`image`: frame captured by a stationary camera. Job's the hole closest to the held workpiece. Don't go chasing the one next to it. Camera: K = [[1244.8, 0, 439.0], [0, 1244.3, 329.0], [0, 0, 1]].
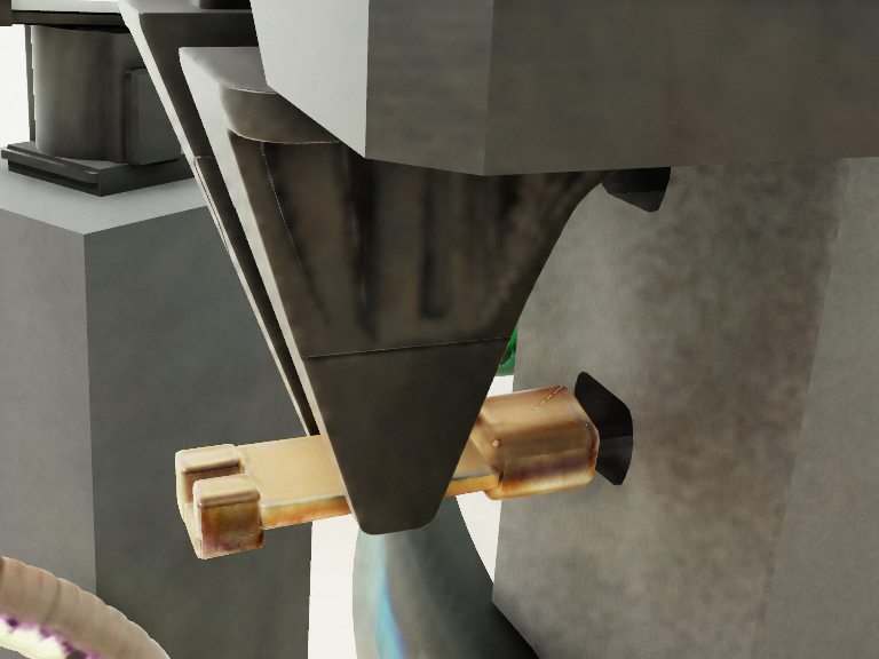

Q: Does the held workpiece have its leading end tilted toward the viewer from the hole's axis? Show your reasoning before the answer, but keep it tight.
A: Leading end at (583, 433)
50 mm back along its center line: (276, 481)
If it were straight, that would be at (282, 476)
The difference has a component of 7.9 px away from the viewer
At about 1.95 px/mm, that's 7.9 / 1.95 = 4.1 mm
Its rear end leans asin(4.1 / 50) = 5° that way, so its leading end points toward the viewer
So: yes
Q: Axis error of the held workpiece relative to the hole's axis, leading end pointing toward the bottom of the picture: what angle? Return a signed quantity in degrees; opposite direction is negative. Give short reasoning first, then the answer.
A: Leading end at (583, 433)
50 mm back along its center line: (276, 481)
If it were straight, that would be at (282, 476)
The difference has a component of 4.6 px toward the bottom of the picture
At about 6.95 px/mm, that's 4.6 / 6.95 = 0.7 mm
Its rear end leans asin(0.7 / 50) = 1° that way, so its leading end points toward the top of the picture
So: -1
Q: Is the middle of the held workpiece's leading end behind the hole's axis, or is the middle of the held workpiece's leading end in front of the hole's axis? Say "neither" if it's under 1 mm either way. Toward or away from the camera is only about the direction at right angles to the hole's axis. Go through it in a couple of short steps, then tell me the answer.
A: Leading end at (583, 433), hole at (601, 429)
Gap along the axis ≈ 3.4 mm
Pushed straight in, it lands at (601, 430)
Its miss has a component of 0.3 px toward the viewer
Scale that way ≈ 3.23 px/mm
Offset = 0.3 / 3.23 = 0.1 mm
So: neither
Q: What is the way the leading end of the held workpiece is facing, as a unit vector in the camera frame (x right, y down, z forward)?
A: [0.93, -0.11, 0.34]
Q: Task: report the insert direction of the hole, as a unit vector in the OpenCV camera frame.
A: [0.91, -0.09, 0.41]
